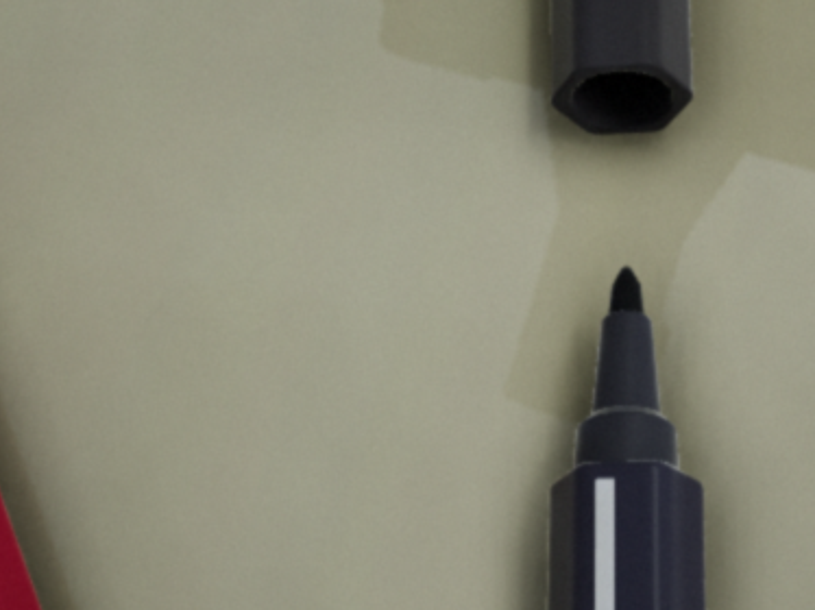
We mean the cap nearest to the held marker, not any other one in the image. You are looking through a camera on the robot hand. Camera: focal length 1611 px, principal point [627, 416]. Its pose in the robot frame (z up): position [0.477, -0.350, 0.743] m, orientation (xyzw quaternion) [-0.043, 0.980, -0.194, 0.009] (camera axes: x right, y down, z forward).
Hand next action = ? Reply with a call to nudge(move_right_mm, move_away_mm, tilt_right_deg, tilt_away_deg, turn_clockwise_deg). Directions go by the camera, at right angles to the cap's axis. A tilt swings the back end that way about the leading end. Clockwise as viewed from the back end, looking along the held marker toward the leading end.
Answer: nudge(-0.1, 2.4, 1, 0, 0)
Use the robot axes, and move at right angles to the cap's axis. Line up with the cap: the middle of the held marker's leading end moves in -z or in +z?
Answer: -z
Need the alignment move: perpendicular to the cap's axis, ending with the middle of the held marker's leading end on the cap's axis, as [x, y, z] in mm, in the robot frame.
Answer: [0.1, 0.0, -2.4]
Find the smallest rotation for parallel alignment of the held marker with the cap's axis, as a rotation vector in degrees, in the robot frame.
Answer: [0, 0, 1]
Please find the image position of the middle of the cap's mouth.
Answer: [621, 101]
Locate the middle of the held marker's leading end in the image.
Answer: [626, 266]
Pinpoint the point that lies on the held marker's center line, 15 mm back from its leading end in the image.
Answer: [626, 450]
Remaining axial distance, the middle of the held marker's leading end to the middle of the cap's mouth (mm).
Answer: 16.3 mm
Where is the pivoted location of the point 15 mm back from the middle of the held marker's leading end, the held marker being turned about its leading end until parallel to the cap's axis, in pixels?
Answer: [630, 450]
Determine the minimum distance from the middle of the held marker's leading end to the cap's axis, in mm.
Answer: 2.4
